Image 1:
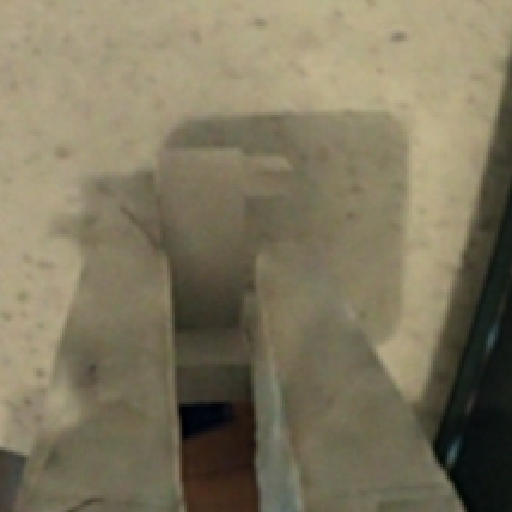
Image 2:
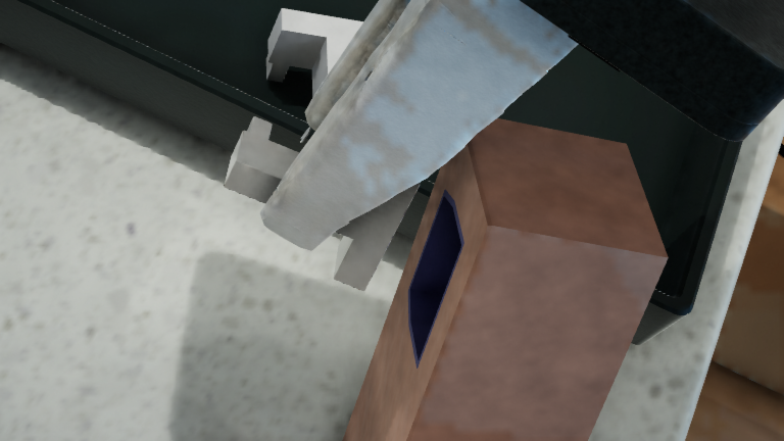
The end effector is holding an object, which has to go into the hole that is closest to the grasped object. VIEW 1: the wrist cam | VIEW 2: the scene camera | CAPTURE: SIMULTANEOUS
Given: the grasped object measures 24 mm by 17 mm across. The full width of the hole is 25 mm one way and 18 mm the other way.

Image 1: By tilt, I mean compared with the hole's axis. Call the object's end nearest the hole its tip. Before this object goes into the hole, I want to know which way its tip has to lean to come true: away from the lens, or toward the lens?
Toward the lens
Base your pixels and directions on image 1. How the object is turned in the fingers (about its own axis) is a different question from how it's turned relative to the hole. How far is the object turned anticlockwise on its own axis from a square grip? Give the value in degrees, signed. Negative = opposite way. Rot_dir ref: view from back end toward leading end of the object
+1
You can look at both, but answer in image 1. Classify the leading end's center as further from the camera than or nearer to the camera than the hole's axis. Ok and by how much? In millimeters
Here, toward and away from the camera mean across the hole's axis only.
4.4 mm nearer
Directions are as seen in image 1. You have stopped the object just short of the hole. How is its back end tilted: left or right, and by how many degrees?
Right, 10°
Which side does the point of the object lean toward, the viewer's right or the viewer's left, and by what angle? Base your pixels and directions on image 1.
The viewer's left, 10°
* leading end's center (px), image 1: (222, 357)
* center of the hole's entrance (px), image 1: (163, 401)
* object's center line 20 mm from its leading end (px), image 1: (223, 226)
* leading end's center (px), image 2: (394, 214)
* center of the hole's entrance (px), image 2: (433, 273)
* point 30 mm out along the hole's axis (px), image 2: (264, 243)
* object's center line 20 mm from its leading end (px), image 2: (289, 171)
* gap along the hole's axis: 7.1 mm
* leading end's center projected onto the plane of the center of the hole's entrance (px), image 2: (433, 221)
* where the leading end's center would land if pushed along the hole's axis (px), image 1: (230, 400)
